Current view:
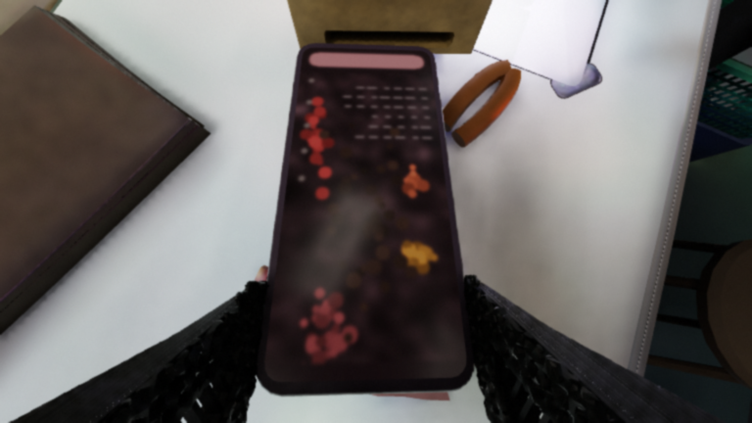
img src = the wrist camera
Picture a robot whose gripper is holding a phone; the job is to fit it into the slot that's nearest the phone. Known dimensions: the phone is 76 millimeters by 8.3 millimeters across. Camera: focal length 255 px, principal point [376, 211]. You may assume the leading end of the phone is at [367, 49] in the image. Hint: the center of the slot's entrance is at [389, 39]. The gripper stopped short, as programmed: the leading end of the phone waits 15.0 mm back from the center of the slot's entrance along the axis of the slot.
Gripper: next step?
Shift the phone 13.3 mm to the right and 5.4 mm away from the viewer. Then slide it straight in.
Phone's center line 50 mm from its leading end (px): [367, 121]
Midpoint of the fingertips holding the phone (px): [367, 291]
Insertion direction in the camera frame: [-0.02, -0.94, 0.35]
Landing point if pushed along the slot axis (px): [366, 31]
